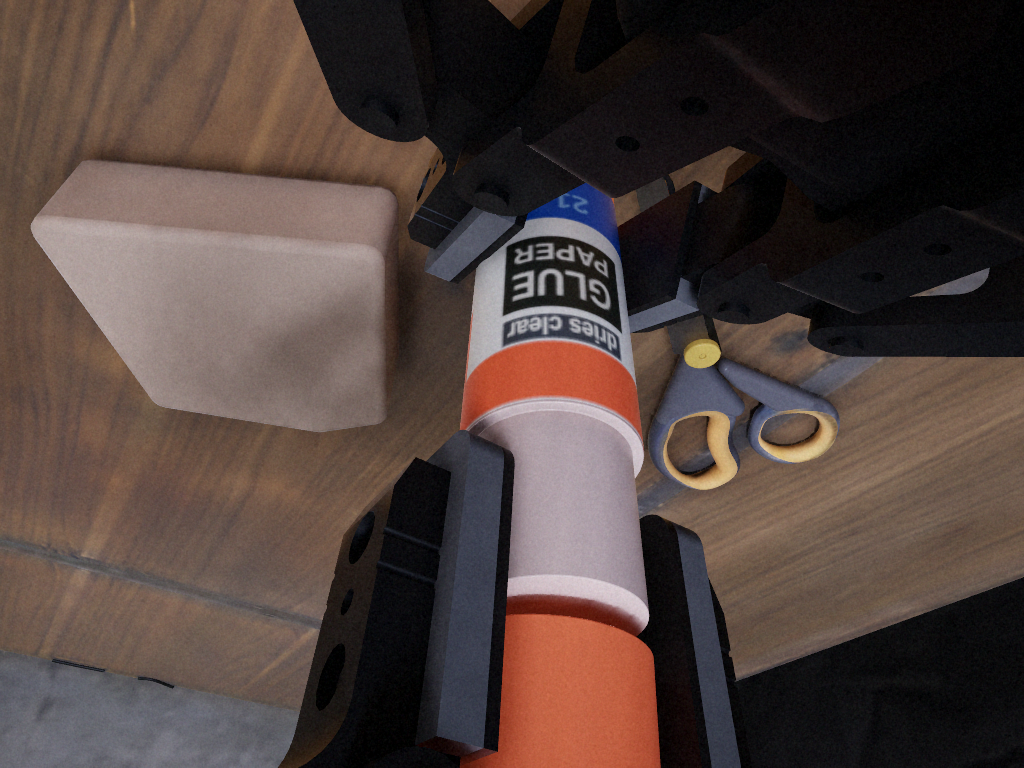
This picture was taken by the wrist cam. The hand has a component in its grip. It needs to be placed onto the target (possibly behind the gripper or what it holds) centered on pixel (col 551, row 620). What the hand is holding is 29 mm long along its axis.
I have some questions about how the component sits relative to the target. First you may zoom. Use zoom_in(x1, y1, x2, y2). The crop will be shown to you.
zoom_in(290, 398, 660, 768)
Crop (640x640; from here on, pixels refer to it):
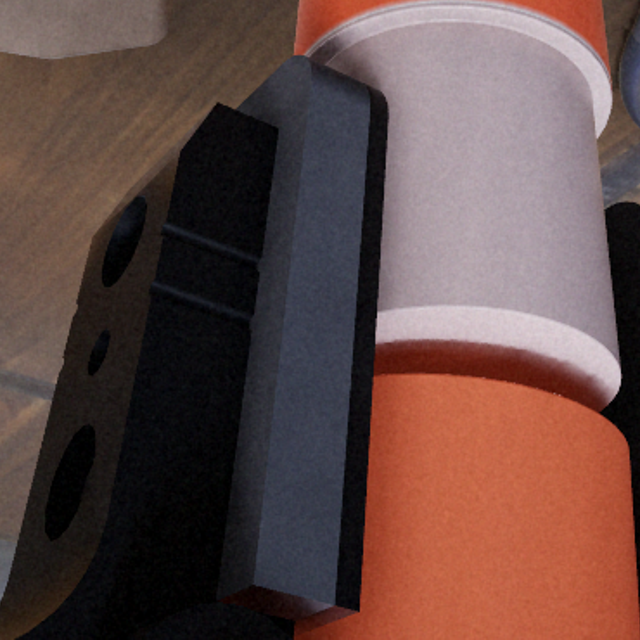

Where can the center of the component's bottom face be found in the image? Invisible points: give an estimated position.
(440, 448)

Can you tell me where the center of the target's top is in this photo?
(452, 384)

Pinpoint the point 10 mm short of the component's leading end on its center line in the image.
(435, 599)

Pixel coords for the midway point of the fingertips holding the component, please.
(444, 263)

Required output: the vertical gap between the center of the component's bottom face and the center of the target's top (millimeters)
3 mm

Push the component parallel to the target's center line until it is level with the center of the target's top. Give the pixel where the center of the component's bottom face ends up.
(440, 411)

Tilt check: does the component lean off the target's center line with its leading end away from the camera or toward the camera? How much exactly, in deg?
toward, 1 deg

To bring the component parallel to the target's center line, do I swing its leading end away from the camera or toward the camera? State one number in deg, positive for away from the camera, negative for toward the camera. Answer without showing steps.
+1

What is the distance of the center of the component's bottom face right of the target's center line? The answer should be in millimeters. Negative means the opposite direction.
-1

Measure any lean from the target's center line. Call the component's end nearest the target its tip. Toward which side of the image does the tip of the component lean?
Right

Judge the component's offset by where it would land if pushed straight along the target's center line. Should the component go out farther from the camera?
No
